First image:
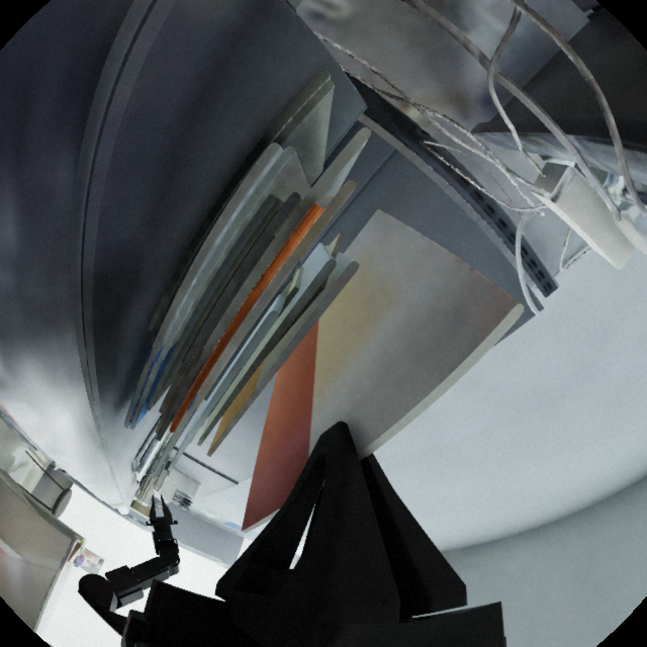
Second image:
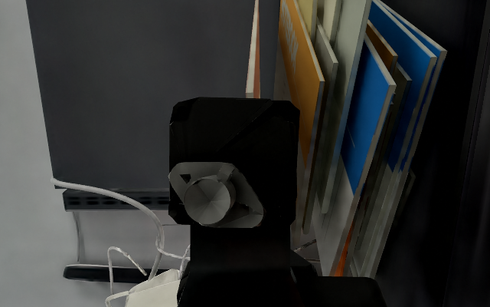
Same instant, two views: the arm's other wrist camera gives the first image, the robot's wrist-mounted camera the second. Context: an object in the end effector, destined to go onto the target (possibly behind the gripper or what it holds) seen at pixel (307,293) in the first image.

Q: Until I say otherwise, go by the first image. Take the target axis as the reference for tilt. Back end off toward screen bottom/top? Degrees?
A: Toward screen top, 3°

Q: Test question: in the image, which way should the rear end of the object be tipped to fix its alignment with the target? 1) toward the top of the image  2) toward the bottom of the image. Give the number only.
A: 2

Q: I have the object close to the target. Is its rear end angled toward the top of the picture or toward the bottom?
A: Top

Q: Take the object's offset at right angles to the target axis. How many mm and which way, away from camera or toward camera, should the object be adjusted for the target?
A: 24.4 mm away from the camera.

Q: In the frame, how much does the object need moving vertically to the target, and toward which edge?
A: 7.7 mm, toward the top edge

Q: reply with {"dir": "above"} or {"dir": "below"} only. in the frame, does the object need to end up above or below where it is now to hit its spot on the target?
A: {"dir": "above"}

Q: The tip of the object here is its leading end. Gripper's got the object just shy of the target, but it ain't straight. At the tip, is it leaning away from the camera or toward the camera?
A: Toward
